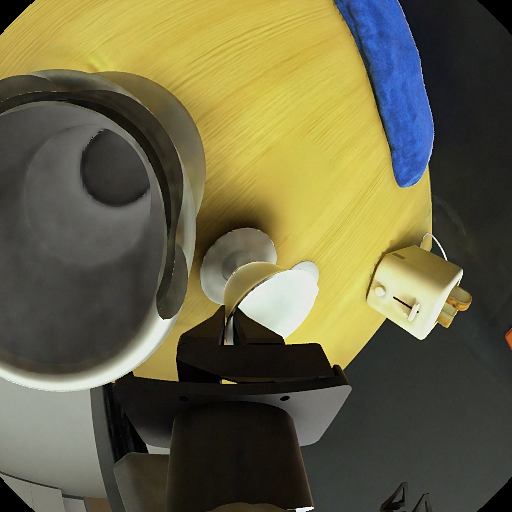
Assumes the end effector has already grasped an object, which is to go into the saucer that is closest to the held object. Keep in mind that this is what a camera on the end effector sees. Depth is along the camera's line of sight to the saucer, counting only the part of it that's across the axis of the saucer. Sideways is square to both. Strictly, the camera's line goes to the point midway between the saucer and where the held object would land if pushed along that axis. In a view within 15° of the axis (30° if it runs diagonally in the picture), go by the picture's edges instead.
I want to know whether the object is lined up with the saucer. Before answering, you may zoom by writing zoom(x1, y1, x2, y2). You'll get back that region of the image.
zoom(170, 180, 320, 330)
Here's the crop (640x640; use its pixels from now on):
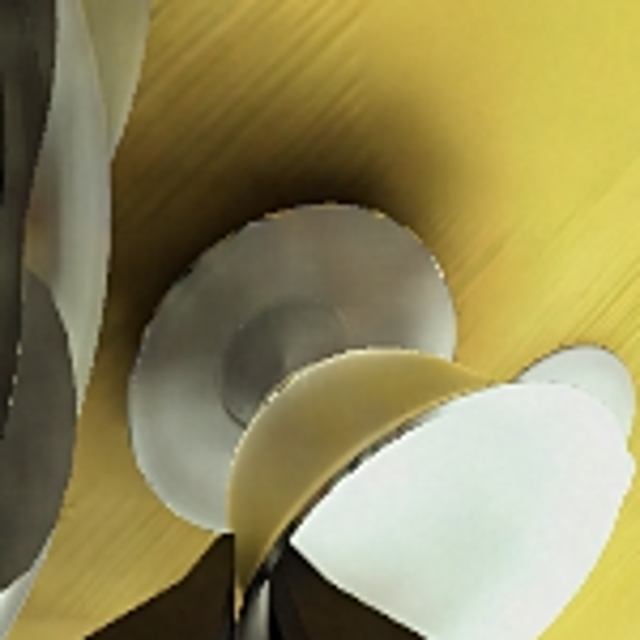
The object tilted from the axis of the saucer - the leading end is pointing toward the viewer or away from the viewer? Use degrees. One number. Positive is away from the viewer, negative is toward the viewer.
-5
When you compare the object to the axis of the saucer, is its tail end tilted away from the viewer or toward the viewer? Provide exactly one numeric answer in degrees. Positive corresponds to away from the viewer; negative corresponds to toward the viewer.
5
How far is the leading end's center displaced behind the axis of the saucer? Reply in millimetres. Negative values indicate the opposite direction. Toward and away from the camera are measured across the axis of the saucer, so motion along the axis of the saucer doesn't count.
-10
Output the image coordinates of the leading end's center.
[318, 427]
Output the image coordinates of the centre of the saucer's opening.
[305, 382]
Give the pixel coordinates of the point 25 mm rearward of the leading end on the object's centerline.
[375, 495]
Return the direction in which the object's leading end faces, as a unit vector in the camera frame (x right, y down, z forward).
[-0.50, -0.48, 0.72]
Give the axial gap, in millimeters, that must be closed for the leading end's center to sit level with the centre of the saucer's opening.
27 mm
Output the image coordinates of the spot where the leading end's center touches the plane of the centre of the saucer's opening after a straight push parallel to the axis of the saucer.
[267, 375]
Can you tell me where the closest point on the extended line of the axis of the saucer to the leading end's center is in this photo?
[358, 433]
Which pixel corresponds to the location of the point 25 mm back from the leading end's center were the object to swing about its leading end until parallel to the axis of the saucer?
[376, 484]
